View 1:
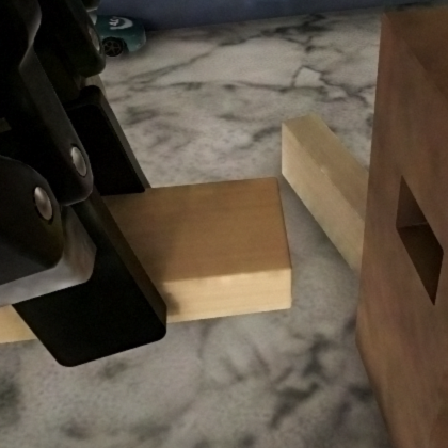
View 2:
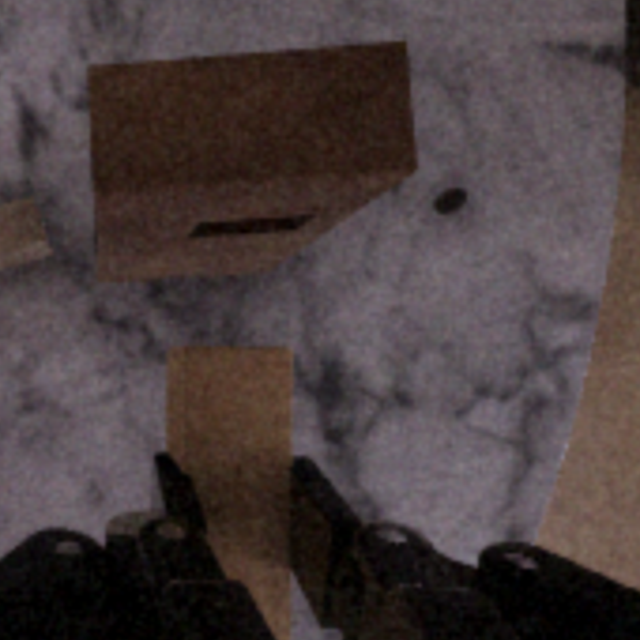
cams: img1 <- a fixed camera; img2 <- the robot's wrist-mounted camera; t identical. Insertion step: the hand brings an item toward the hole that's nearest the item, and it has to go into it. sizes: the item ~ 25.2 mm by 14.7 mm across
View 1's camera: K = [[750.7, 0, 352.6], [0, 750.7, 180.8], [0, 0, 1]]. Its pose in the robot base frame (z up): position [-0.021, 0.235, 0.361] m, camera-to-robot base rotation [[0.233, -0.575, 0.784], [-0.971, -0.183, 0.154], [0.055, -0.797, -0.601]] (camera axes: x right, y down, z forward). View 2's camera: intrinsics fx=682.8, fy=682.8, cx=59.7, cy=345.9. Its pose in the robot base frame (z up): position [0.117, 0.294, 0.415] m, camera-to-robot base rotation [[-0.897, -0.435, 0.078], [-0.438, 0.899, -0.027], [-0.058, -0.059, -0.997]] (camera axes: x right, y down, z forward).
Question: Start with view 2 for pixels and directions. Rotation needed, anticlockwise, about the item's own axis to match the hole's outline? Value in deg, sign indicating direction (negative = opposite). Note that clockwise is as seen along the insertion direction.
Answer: 11.0

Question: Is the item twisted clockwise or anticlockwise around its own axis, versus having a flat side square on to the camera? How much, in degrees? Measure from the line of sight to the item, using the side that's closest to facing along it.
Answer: clockwise, 21.4°

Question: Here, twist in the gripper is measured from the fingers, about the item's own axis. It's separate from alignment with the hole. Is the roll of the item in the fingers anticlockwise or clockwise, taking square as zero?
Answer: clockwise

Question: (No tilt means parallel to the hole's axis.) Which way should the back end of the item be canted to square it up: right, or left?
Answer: It should be canted right.

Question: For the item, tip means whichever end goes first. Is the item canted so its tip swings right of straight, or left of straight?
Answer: Right
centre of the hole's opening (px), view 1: [417, 238]
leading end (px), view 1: [284, 241]
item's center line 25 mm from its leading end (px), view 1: [165, 253]
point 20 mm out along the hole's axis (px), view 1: [327, 251]
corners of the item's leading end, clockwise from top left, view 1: [277, 175], [293, 269], [291, 309], [277, 217]
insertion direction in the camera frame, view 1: [0.96, -0.12, 0.25]
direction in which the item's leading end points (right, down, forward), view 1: [0.98, -0.09, 0.18]
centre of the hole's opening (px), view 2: [248, 227]
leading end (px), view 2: [227, 347]
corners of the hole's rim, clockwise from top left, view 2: [196, 222], [316, 214], [296, 231], [187, 238]
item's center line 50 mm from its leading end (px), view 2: [226, 563]
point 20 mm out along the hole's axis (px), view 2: [254, 311]
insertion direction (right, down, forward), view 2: [-0.05, -1.00, 0.06]
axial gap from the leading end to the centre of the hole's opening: 0.0280 m
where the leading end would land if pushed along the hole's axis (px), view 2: [219, 230]
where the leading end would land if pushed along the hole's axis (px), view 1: [407, 223]

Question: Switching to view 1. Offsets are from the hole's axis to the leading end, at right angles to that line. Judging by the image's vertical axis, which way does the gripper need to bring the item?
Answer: Down

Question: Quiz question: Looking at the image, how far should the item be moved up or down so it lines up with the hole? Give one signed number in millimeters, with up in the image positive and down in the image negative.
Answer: -3.5 mm
